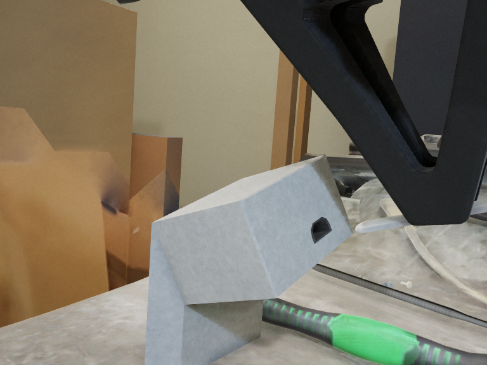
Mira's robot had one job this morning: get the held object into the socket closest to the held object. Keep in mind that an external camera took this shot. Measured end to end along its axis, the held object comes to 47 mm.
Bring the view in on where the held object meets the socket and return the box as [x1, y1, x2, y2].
[270, 150, 430, 310]
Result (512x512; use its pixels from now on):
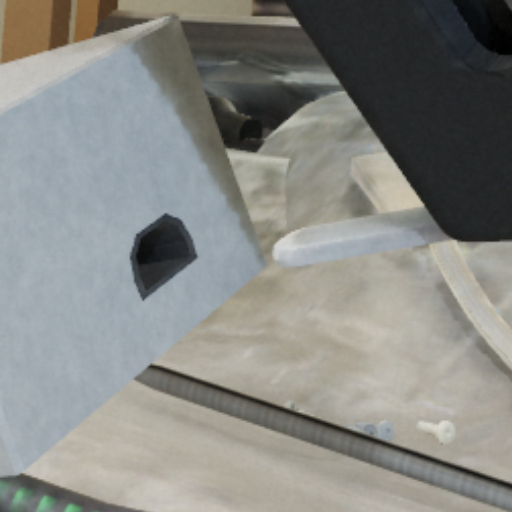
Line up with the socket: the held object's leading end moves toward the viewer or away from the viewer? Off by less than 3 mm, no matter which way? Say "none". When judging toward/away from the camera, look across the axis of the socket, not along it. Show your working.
Leading end at [273, 249], socket at [161, 251]
Gap along the axis ≈ 10.6 mm
Pushed straight in, it lands at [176, 265]
Its miss has a component of 13.0 px away from the viewer
Scale that way ≈ 6.06 px/mm
Offset = 13.0 / 6.06 = 2.1 mm
Answer: none
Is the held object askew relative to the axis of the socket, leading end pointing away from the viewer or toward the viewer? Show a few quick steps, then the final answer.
Leading end at [273, 249]
10 mm back along its center line: [378, 230]
If it were straight, that would be at [373, 232]
The difference has a component of 5.9 px away from the viewer
At about 5.52 px/mm, that's 5.9 / 5.52 = 1.1 mm
Its back end leans asin(1.1 / 10) = 6° that way, so its leading end points toward the viewer
Answer: toward
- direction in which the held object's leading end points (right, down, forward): [-0.78, 0.21, 0.58]
